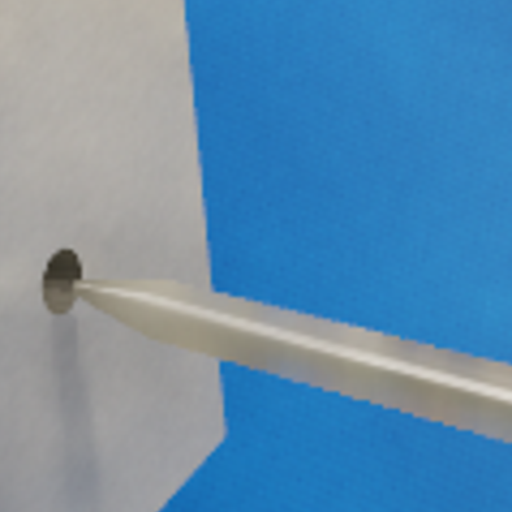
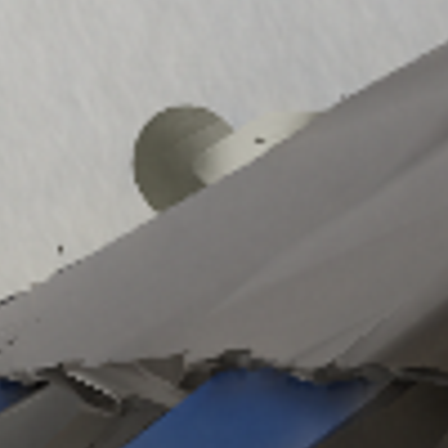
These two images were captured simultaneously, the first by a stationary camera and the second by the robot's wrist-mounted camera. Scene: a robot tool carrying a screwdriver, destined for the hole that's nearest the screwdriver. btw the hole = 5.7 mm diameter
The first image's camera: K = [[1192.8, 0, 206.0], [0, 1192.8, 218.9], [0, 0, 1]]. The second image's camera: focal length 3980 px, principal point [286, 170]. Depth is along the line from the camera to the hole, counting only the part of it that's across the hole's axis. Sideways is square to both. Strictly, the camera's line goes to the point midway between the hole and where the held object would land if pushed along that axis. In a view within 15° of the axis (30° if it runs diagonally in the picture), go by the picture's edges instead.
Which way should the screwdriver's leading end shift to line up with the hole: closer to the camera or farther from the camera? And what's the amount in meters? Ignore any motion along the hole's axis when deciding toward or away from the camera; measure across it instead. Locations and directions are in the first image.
0.000 m
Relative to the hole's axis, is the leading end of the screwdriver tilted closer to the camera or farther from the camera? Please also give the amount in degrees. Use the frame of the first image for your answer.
9 deg farther
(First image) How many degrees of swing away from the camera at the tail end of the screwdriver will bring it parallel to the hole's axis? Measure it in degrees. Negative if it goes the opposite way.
9
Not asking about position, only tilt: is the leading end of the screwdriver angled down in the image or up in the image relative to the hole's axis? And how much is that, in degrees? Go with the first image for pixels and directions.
5 deg up
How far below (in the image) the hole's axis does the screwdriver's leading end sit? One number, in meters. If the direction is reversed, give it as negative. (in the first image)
0.000
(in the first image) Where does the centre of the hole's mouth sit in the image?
[62, 281]
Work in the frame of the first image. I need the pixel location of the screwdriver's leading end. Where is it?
[78, 287]
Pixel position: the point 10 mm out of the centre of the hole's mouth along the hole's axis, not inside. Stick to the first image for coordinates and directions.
[166, 296]
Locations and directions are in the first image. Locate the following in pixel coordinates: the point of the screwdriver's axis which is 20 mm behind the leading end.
[275, 342]
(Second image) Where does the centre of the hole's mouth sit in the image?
[190, 165]
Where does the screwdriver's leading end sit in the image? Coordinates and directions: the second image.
[207, 166]
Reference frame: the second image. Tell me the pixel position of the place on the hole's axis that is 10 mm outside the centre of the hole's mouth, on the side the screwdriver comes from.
[264, 125]
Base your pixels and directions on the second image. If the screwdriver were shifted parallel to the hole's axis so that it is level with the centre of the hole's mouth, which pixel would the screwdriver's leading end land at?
[194, 172]
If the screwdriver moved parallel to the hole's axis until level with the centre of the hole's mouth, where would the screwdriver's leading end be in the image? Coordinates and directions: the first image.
[60, 285]
